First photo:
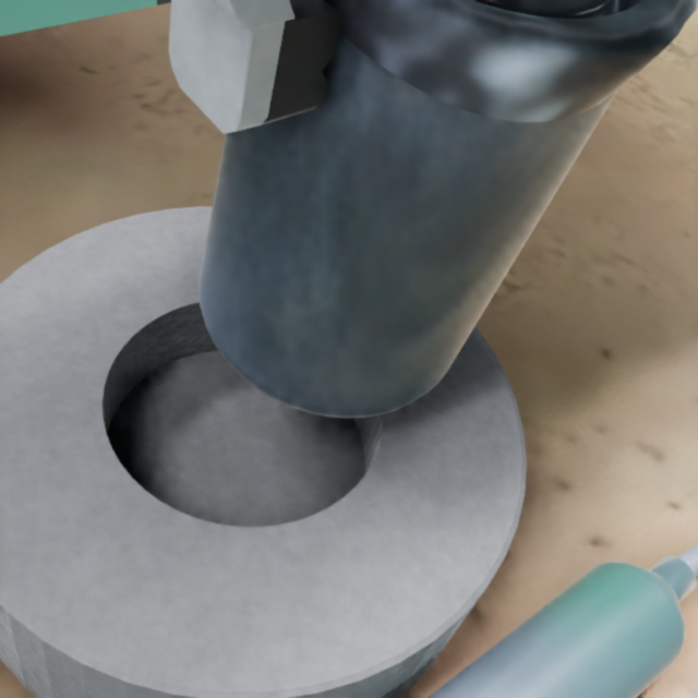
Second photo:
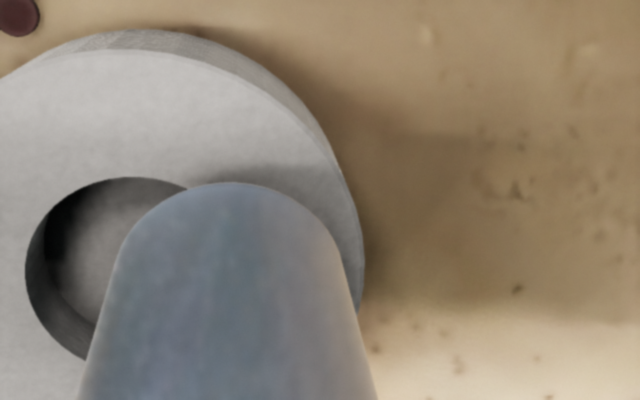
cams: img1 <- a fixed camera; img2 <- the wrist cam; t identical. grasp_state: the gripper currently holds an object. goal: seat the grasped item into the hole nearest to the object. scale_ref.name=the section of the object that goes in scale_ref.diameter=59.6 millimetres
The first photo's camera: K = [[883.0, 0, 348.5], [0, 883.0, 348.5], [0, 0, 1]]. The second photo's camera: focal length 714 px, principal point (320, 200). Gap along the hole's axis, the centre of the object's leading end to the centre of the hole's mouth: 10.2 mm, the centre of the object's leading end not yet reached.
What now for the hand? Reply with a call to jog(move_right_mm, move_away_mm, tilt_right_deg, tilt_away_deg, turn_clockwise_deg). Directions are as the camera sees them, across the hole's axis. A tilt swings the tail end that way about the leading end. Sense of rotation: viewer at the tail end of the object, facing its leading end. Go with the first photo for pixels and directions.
jog(-13.5, -22.1, -4, 3, 0)
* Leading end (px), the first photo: (329, 310)
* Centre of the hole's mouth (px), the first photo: (247, 401)
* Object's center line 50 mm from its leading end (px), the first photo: (392, 143)
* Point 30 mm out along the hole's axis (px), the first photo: (262, 309)
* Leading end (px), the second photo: (230, 279)
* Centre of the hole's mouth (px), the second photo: (138, 280)
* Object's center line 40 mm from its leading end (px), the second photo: (229, 378)
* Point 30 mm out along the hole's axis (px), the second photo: (122, 337)
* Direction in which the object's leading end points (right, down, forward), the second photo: [-0.11, -0.43, 0.90]
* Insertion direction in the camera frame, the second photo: [-0.10, -0.35, 0.93]
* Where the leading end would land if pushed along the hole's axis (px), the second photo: (231, 263)
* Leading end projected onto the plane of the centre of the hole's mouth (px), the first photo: (321, 339)
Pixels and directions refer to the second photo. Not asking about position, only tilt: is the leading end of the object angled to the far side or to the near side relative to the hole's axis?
Near side
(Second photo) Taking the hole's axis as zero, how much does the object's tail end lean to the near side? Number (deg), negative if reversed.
-5
